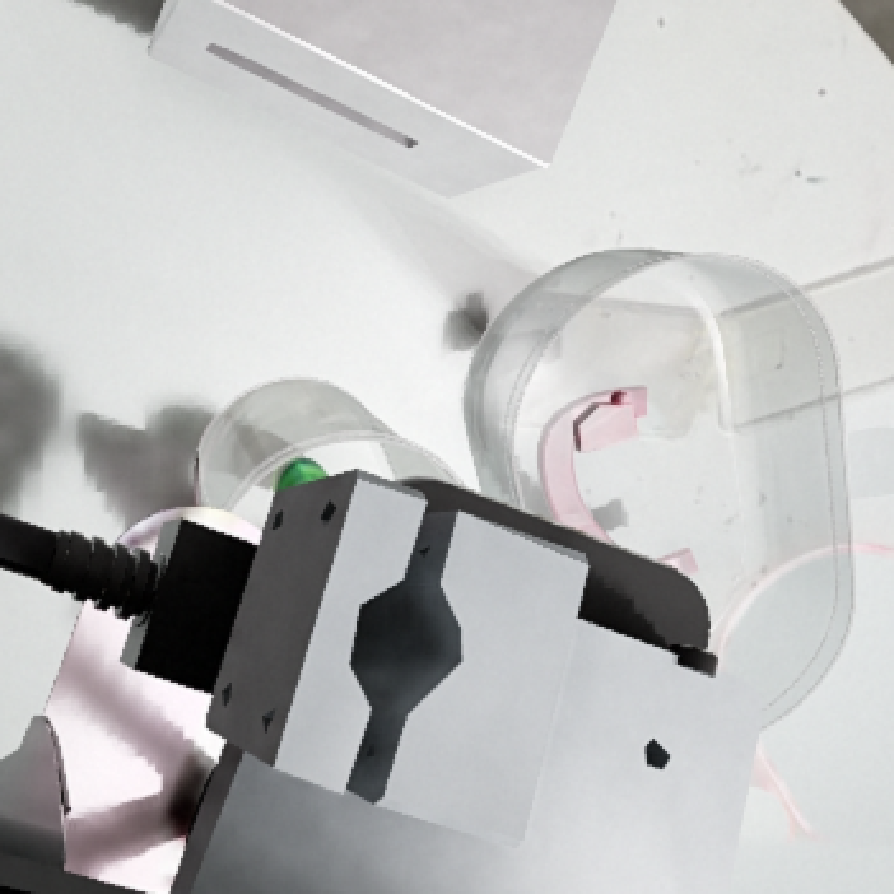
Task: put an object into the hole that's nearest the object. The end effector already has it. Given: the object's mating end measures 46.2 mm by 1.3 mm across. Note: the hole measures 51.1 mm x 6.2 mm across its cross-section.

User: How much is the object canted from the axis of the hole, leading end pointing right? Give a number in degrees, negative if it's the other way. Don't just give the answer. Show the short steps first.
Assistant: Leading end at (227, 511)
50 mm back along its center line: (152, 715)
If it were straight, that would be at (149, 713)
The difference has a component of 3.4 px right
At about 4.38 px/mm, that's 3.4 / 4.38 = 0.8 mm
Its rear end leans asin(0.8 / 50) = 1° that way, so its leading end points left
Answer: -1
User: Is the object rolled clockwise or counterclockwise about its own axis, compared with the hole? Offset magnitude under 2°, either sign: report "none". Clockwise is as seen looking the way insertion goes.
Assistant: none
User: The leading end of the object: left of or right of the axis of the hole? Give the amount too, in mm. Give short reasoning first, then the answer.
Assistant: Leading end at (227, 511), hole at (314, 96)
Gap along the axis ≈ 90.9 mm
Pushed straight in, it lands at (379, 122)
Its miss has a component of 69.0 px right
Scale that way ≈ 4.63 px/mm
Offset = 69.0 / 4.63 = 14.9 mm
Answer: right, 14.9 mm
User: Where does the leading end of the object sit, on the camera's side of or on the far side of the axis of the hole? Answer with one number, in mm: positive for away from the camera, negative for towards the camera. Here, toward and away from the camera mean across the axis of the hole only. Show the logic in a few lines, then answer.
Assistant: Leading end at (227, 511), hole at (314, 96)
Gap along the axis ≈ 90.9 mm
Pushed straight in, it lands at (379, 122)
Its miss has a component of 3.4 px away from the camera
Scale that way ≈ 1.94 px/mm
Offset = 3.4 / 1.94 = 1.8 mm
Answer: 1.8
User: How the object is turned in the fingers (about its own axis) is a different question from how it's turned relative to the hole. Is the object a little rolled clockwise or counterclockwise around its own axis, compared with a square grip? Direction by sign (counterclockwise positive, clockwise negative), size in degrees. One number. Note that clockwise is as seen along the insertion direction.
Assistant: -2
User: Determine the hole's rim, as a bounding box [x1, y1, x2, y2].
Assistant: [206, 44, 417, 146]
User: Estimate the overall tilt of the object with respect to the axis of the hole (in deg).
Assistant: 1°
